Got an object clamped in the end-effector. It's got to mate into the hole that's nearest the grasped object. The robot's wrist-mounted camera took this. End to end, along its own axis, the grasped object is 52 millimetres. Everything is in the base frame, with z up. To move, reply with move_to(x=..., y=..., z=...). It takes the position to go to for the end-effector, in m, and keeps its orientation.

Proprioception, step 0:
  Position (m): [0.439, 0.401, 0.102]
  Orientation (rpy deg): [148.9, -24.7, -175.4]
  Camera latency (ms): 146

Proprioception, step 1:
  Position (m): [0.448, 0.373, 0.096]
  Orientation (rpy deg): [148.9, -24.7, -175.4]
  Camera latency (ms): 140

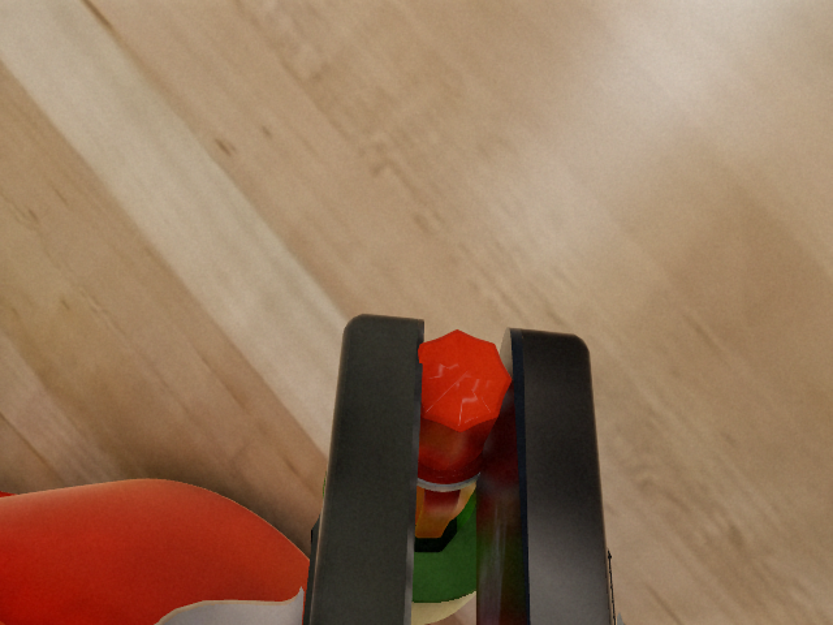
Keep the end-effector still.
move_to(x=0.448, y=0.373, z=0.096)

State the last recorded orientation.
[148.9, -24.7, -175.4]

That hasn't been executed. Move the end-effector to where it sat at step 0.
move_to(x=0.439, y=0.401, z=0.102)
